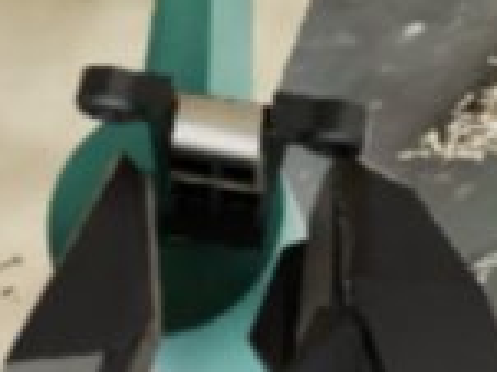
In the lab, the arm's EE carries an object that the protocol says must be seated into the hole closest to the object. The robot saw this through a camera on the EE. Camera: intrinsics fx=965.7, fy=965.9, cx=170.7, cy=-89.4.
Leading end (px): (214, 222)
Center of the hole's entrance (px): (162, 206)
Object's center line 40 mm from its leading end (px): (217, 143)
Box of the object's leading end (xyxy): [160, 190, 267, 254]
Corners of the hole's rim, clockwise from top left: (106, 171), (227, 168), (223, 245), (96, 245)
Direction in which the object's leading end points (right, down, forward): [0.03, 0.50, 0.87]
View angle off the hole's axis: 26°
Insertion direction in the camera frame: [0.26, 0.61, 0.75]
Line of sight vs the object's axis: 12°
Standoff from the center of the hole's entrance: 8 mm
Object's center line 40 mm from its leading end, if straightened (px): (136, 95)
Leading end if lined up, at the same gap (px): (148, 186)
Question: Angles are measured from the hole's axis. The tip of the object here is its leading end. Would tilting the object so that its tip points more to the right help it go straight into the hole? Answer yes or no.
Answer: yes
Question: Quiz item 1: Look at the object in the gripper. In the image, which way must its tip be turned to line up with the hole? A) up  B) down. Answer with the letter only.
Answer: B
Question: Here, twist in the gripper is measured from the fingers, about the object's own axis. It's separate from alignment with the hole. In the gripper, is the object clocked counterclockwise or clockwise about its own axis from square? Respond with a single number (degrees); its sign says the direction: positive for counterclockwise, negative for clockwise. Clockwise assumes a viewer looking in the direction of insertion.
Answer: -8
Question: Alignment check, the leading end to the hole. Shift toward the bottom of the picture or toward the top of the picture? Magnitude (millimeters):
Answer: Up, 6 mm
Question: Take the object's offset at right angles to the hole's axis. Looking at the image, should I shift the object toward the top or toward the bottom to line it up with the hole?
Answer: Shift it toward the top of the image.
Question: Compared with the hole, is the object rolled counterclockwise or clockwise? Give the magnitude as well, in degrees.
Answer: Clockwise, 6°
